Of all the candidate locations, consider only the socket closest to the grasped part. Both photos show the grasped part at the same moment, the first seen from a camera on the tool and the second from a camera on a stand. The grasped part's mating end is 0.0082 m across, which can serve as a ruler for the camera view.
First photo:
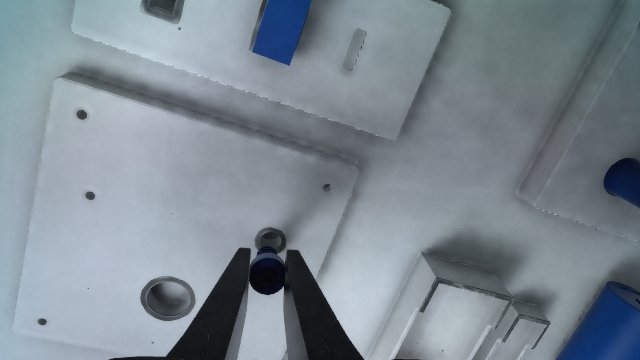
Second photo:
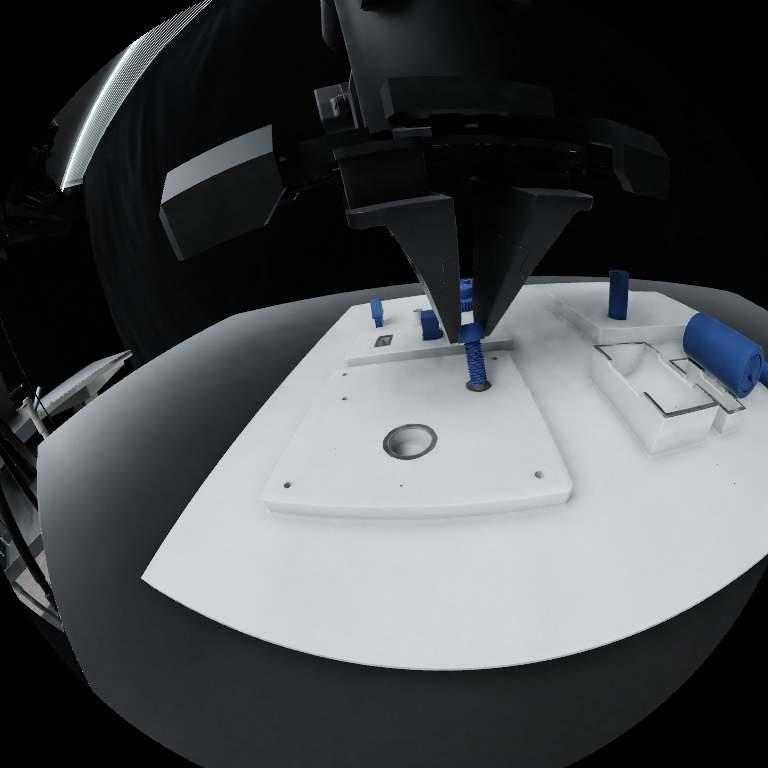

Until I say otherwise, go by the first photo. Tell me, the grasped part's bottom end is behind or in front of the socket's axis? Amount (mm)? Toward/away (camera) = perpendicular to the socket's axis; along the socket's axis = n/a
behind, 4.3 mm
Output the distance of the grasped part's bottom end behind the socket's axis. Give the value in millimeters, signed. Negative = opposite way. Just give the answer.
+4.3
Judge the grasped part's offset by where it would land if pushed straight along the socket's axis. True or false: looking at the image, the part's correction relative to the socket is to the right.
True
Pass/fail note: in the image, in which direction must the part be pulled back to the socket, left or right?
Right
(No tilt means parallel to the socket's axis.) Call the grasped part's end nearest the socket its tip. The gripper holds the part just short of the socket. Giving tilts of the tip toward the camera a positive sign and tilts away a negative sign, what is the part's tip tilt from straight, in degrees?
-18°
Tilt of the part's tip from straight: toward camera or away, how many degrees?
Away, 18°
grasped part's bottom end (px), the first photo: (266, 256)
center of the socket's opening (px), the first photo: (270, 241)
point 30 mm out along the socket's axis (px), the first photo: (271, 285)
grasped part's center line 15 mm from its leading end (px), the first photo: (267, 265)
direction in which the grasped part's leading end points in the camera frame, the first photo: [-0.13, -0.06, 0.99]
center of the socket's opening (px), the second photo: (478, 385)
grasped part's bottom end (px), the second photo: (479, 383)
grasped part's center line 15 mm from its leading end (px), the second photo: (473, 352)
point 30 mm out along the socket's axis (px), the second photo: (474, 327)
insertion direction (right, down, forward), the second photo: [0.19, 0.86, 0.47]
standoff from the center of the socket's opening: 3.8 mm
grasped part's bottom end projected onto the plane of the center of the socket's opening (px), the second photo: (479, 390)
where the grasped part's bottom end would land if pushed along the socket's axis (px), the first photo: (266, 251)
